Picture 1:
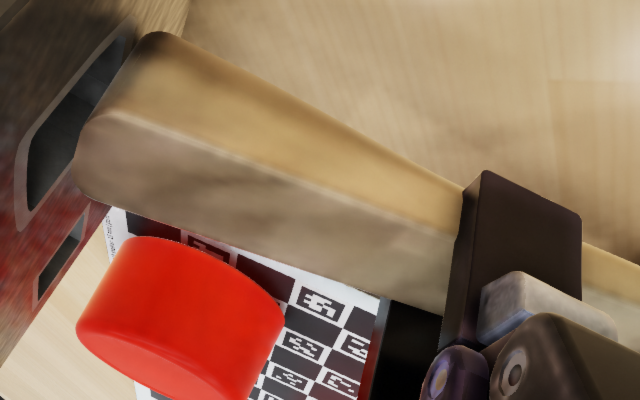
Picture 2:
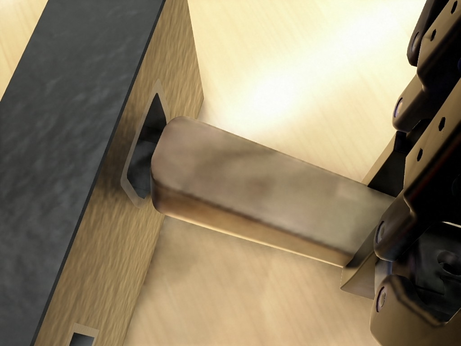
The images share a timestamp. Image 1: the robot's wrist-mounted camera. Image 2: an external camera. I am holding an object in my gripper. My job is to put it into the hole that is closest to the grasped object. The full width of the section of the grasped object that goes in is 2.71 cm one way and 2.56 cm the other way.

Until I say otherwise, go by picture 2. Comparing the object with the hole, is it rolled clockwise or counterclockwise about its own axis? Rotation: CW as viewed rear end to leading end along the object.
clockwise
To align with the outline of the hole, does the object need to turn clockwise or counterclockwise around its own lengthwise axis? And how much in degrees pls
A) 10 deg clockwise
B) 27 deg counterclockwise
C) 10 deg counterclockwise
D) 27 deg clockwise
C
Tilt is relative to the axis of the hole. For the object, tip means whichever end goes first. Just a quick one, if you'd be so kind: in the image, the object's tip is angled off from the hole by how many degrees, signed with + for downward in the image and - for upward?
-2°
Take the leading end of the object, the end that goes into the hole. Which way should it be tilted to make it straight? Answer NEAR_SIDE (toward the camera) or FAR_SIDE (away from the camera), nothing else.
FAR_SIDE
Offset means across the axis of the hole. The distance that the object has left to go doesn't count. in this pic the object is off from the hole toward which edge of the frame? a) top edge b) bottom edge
b
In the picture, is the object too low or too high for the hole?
It's too low in the picture.
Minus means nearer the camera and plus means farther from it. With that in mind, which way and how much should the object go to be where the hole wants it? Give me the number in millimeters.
-6.5 mm
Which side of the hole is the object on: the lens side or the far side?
the far side
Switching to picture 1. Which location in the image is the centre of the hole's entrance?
(76, 121)
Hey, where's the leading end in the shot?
(104, 98)
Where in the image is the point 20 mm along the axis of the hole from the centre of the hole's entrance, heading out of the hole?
(181, 180)
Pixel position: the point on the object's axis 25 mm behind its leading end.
(233, 164)
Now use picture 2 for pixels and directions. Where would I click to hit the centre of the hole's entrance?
(150, 150)
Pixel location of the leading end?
(156, 163)
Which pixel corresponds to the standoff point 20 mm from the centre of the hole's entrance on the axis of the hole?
(213, 166)
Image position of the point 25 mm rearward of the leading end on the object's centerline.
(233, 185)
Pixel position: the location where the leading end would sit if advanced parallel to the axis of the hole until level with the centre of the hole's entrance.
(153, 162)
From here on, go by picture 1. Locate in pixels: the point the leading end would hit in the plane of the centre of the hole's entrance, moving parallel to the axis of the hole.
(99, 95)
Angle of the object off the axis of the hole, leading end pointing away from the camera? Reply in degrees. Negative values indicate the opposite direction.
-3
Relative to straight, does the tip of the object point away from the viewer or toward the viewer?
toward
